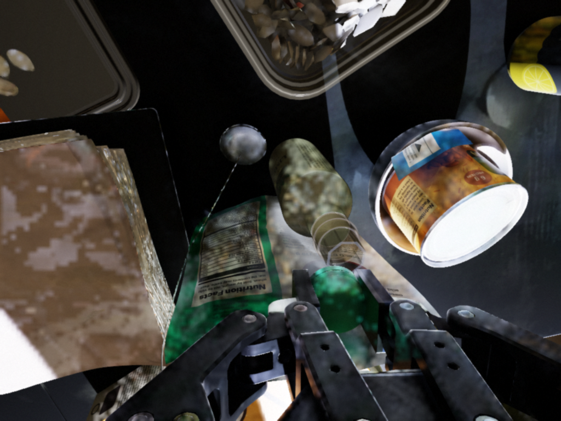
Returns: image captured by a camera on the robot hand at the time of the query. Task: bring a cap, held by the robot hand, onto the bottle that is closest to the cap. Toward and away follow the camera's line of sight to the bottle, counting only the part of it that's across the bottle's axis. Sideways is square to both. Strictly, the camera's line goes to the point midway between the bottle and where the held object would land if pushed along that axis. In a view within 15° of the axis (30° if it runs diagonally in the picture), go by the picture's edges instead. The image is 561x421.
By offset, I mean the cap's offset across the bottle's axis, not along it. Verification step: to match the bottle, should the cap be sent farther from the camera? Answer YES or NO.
NO
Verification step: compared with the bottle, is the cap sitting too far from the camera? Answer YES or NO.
YES
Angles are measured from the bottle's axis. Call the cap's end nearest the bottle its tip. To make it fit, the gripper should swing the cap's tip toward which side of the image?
Left
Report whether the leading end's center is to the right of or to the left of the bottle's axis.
left
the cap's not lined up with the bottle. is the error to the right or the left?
to the left
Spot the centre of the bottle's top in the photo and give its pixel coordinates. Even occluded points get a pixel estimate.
x=346, y=258
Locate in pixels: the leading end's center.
x=331, y=287
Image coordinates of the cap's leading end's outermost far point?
x=341, y=305
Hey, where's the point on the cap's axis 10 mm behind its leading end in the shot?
x=335, y=301
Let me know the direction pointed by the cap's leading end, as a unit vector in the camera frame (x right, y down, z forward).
[-0.05, -0.43, 0.90]
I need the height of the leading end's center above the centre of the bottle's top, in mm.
11.6
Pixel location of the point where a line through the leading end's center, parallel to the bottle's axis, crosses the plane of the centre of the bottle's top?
x=326, y=273
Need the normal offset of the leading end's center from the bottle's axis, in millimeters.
12.7
